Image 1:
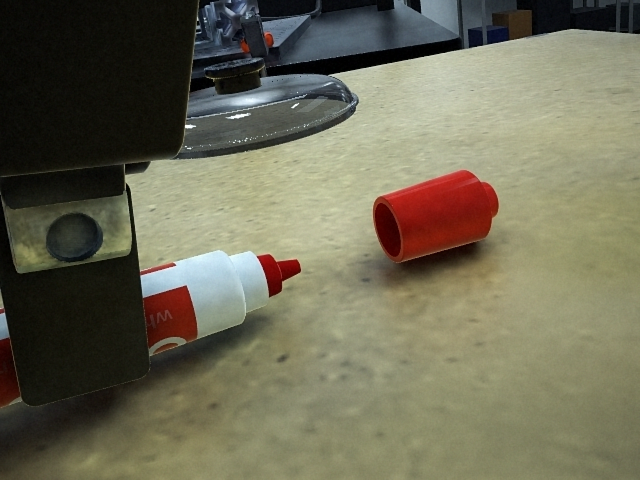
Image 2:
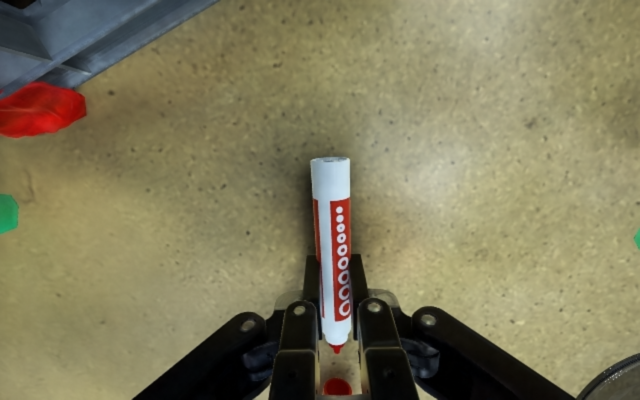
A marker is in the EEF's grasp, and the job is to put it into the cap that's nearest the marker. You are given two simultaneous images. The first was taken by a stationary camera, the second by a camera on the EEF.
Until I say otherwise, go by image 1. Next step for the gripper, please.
Tilt the marker's back end 9 deg away from the viewer, pivoting on its leading end. Move the marker 1.9 mm toward the top of the picture and 2.5 mm away from the viewer. Then slide it straight in.
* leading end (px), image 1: (297, 266)
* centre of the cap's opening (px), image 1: (387, 230)
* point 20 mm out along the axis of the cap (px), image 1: (309, 253)
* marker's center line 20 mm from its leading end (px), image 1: (212, 292)
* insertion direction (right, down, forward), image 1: [0.92, -0.27, 0.27]
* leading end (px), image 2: (337, 351)
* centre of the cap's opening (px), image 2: (337, 389)
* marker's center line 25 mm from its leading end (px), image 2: (335, 313)
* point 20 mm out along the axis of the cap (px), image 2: (341, 359)
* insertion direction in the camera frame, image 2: [-0.10, 0.97, 0.20]
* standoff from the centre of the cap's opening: 24.1 mm
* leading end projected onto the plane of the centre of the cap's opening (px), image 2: (332, 387)
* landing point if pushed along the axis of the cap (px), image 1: (393, 236)

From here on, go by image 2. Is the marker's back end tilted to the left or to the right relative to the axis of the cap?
left
